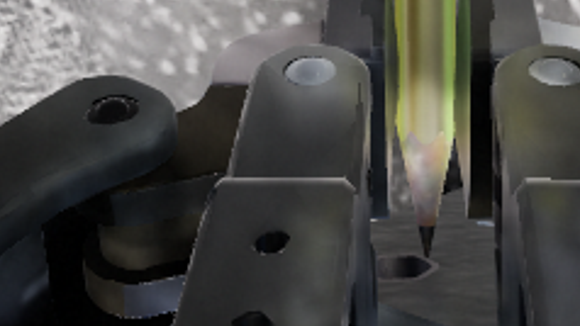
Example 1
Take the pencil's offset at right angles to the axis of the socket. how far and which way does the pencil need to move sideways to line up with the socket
3.8 mm left
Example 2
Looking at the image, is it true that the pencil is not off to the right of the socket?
No
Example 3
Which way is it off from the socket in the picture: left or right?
Right
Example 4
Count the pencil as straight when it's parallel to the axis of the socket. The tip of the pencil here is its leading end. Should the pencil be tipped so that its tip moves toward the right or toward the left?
Its tip should move toward the right.
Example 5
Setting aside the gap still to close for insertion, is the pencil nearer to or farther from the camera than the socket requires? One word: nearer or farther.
farther
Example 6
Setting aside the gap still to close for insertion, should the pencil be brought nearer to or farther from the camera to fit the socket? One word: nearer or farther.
nearer
